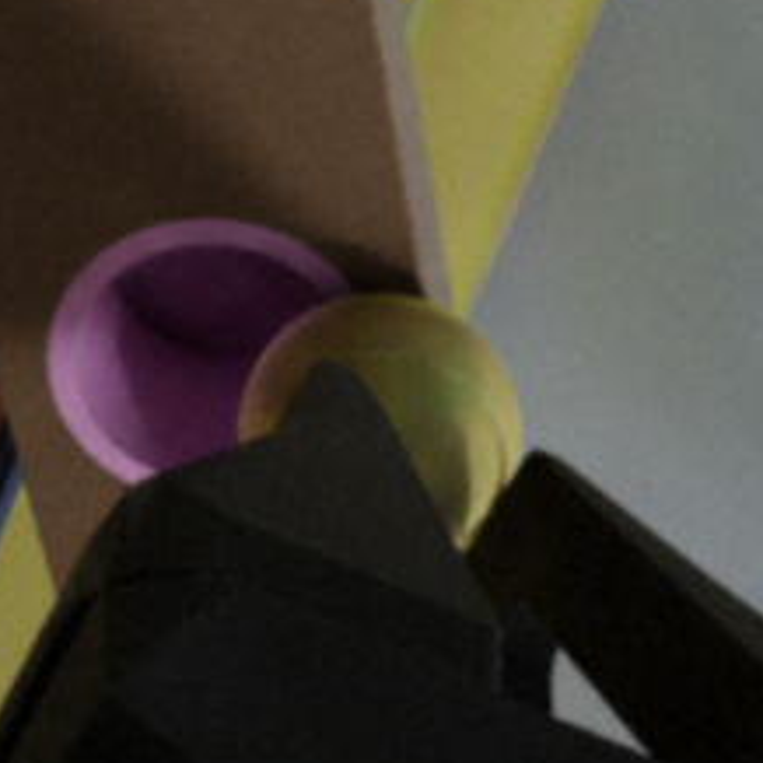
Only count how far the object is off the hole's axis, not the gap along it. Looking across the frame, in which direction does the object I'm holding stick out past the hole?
To the right.
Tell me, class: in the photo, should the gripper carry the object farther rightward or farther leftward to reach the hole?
It should carry it farther leftward.
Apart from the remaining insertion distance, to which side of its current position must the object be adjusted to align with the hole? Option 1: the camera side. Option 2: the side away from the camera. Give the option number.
1
